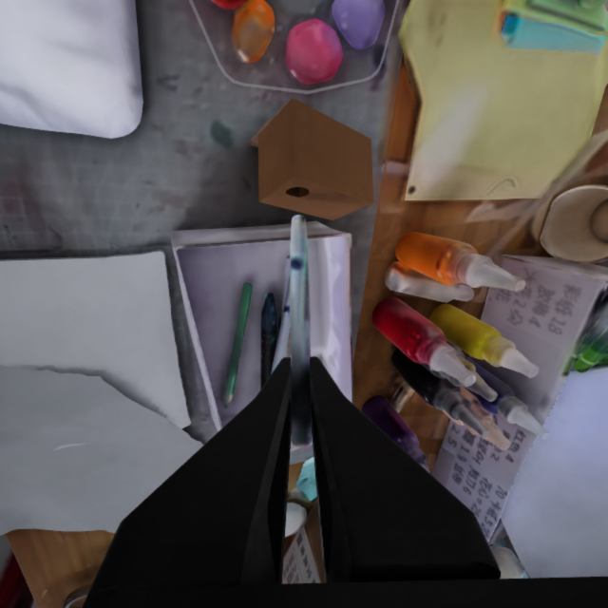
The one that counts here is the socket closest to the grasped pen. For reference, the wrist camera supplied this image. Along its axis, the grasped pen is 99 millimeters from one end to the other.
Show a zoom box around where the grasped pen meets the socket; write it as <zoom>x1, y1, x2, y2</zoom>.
<zoom>250, 170, 370, 290</zoom>
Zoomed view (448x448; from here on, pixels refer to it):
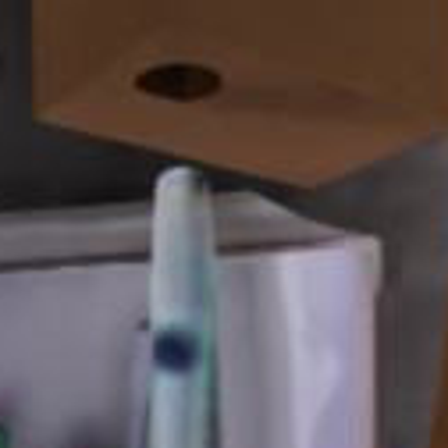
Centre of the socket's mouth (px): [178, 84]
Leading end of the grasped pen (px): [181, 175]
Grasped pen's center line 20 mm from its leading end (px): [184, 318]
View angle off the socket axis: 66°
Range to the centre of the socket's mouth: 15.2 cm
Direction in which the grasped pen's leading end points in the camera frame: [-0.02, -0.95, 0.31]
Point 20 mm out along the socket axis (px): [182, 238]
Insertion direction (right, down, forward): [-0.03, -1.00, 0.07]
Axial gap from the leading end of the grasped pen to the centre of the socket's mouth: 1.2 cm
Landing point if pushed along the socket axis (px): [179, 83]
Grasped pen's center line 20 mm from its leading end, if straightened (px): [185, 332]
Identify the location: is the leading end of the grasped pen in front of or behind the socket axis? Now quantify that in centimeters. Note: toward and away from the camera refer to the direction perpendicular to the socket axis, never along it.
0.0 cm
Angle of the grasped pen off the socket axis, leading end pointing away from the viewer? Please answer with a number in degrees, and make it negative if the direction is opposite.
15
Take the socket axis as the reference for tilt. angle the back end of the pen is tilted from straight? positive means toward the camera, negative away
+15°
